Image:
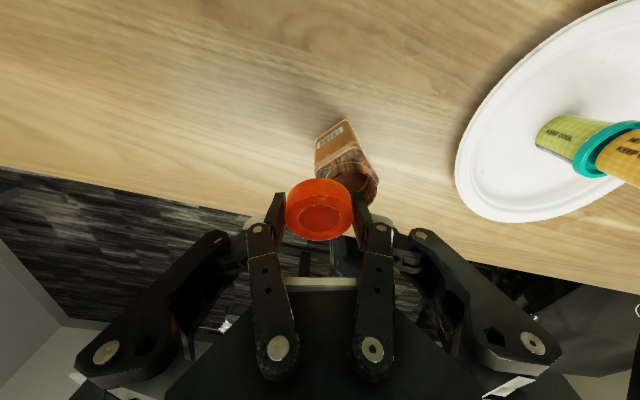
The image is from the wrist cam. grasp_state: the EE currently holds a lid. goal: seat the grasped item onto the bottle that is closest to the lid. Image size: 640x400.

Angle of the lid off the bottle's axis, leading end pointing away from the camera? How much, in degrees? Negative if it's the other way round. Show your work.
If it were straight, the lid would be seen about 36° from end-on
It's seen about 44° from end-on
Its rear end leans 44 - 36 = 8° further from the camera, so its leading end points nearer to the camera
=> -8
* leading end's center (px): (318, 203)
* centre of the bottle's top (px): (350, 193)
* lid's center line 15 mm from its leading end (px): (319, 219)
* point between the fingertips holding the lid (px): (318, 201)
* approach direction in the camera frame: [0.00, -0.57, 0.82]
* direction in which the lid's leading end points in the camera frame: [-0.03, -0.68, 0.73]
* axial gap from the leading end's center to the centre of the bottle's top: 8.4 mm
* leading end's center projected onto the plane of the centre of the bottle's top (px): (318, 196)
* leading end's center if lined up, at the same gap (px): (352, 199)
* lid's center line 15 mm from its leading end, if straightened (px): (318, 217)
